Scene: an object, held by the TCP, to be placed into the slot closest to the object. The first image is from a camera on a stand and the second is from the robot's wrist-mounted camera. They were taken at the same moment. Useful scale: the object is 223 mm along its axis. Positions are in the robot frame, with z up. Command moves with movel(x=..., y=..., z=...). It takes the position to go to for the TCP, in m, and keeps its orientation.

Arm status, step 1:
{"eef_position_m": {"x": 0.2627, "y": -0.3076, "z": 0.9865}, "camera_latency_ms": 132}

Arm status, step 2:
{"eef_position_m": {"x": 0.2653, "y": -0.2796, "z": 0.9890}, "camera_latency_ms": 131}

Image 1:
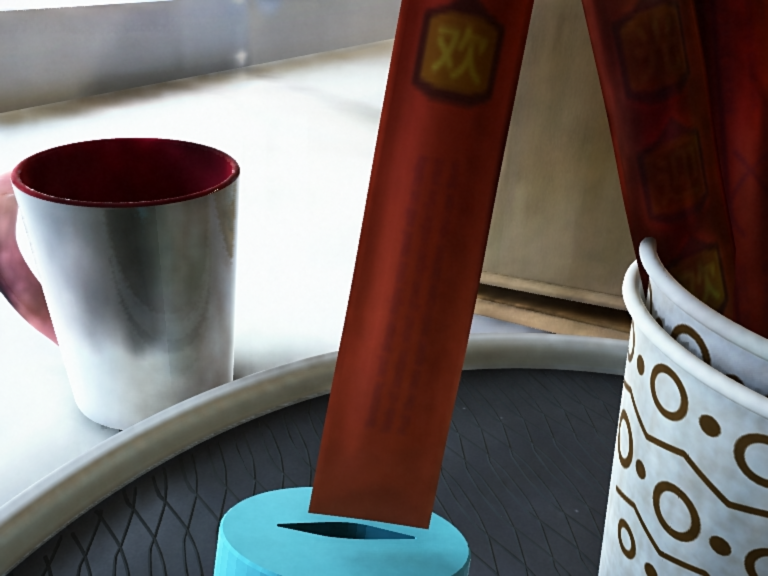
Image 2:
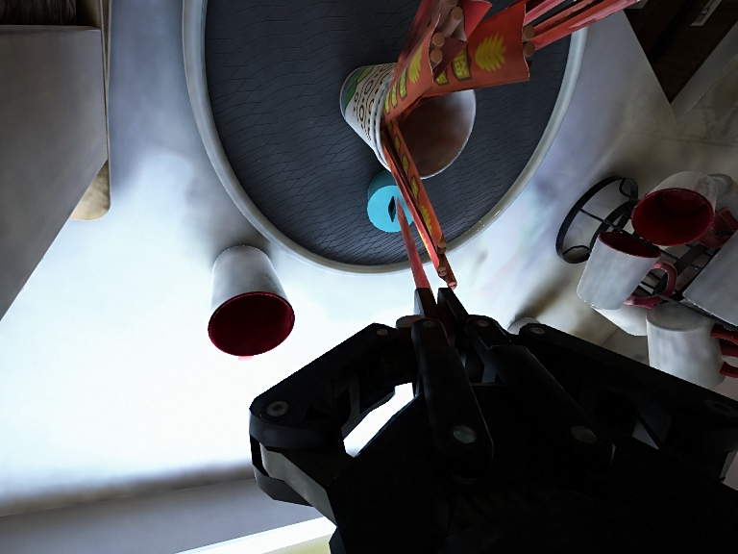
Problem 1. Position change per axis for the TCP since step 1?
{"x": 0.0026, "y": 0.0280, "z": 0.0025}
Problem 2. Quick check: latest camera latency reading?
131 ms
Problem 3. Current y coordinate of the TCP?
-0.2796
